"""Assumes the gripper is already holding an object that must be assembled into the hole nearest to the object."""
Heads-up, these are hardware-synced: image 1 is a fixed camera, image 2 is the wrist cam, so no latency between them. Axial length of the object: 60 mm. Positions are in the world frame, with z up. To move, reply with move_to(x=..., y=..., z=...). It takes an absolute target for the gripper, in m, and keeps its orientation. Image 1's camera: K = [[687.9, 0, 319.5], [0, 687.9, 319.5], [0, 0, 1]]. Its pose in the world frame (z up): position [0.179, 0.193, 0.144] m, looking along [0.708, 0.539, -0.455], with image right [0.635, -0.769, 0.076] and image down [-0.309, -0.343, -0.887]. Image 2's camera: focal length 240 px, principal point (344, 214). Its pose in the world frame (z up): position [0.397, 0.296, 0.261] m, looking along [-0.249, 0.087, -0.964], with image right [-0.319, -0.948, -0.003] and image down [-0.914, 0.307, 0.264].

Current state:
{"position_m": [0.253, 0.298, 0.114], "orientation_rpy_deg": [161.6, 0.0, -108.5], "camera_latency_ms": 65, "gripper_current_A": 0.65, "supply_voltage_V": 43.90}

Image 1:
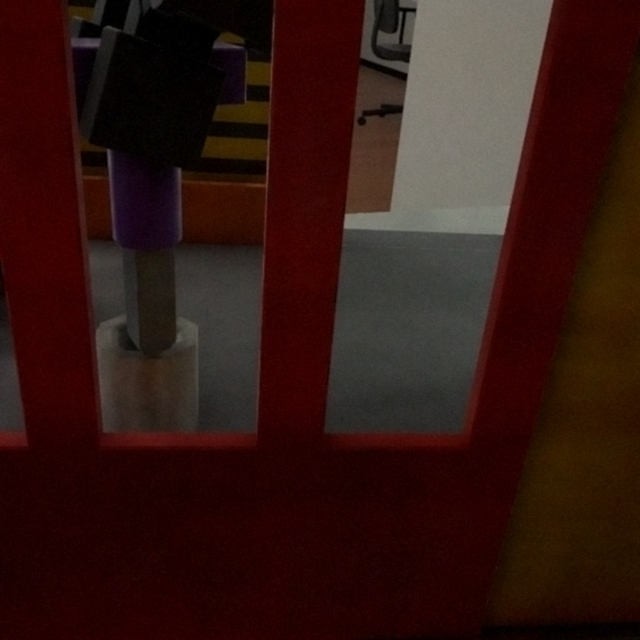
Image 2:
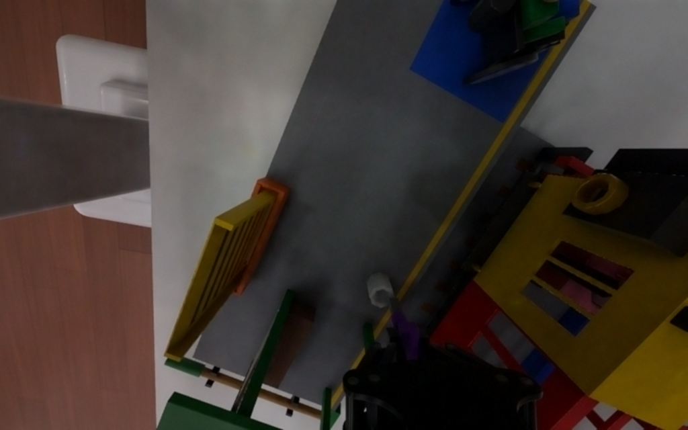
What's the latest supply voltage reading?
43.90 V
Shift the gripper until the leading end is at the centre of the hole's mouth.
move_to(x=0.258, y=0.306, z=0.112)
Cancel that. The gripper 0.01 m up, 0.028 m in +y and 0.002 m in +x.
move_to(x=0.255, y=0.326, z=0.124)
